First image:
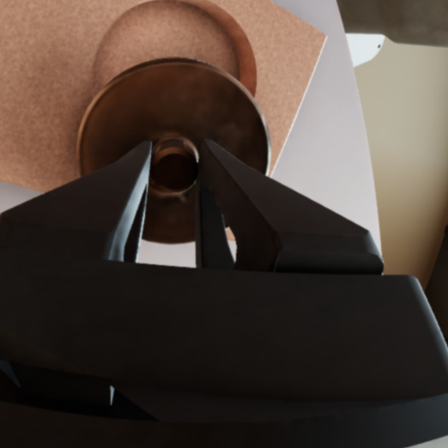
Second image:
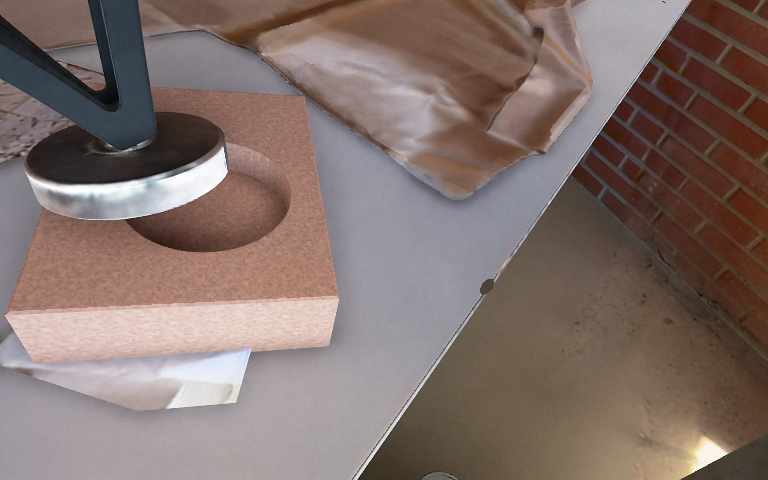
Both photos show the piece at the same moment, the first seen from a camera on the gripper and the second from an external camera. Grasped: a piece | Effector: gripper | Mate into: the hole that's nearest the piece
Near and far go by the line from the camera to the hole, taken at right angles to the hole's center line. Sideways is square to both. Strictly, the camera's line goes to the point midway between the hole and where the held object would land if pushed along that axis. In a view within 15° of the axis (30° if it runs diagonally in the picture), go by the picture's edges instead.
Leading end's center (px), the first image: (173, 148)
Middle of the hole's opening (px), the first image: (179, 80)
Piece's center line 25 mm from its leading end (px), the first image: (174, 169)
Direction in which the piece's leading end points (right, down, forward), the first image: [-0.05, -0.35, 0.93]
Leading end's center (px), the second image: (138, 175)
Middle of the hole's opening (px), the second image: (208, 190)
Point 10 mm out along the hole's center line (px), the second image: (207, 172)
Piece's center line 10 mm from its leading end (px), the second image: (132, 152)
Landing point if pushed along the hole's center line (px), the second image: (143, 197)
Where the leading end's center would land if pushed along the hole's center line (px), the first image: (165, 141)
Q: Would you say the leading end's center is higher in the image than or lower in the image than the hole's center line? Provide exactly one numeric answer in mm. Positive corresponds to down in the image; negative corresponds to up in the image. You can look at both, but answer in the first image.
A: 24.5
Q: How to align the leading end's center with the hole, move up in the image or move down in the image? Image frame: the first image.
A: Up
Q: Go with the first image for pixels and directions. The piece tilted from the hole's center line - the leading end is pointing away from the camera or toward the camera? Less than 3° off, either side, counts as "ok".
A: Away
